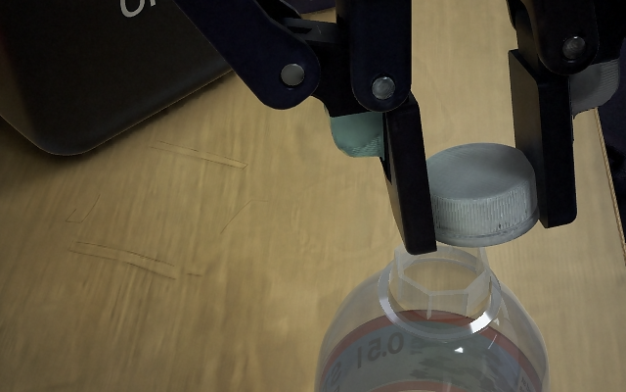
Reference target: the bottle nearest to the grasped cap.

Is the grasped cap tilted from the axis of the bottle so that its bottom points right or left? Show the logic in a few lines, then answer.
Bottom at (478, 213)
10 mm back along its center line: (475, 177)
If it were straight, that would be at (482, 182)
The difference has a component of 7.6 px left
At about 4.36 px/mm, that's 7.6 / 4.36 = 1.7 mm
Its tail end leans asin(1.7 / 10) = 10° that way, so its bottom points right
=> Right

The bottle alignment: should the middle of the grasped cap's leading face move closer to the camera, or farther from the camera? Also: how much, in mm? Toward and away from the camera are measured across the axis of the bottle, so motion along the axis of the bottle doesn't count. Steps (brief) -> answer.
Bottom at (478, 213), bottle at (441, 260)
Gap along the axis ≈ 9.3 mm
Pushed straight on, it lands at (475, 241)
Its miss has a component of 22.5 px farther from the camera
Scale that way ≈ 2.95 px/mm
Offset = 22.5 / 2.95 = 7.6 mm
=> Closer, 7.6 mm

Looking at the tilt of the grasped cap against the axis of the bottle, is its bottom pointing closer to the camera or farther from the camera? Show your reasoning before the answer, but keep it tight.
If it were straight, the grasped cap would be seen about 47° from end-on
It's seen about 58° from end-on
Its tail end leans 58 - 47 = 11° farther from the camera, so its bottom points closer to the camera
=> Closer

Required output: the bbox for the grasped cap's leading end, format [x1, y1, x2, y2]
[418, 182, 540, 248]

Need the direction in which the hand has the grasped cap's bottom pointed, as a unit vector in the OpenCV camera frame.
[0.17, 0.85, 0.49]

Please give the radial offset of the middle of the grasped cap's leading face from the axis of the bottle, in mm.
10.7 mm
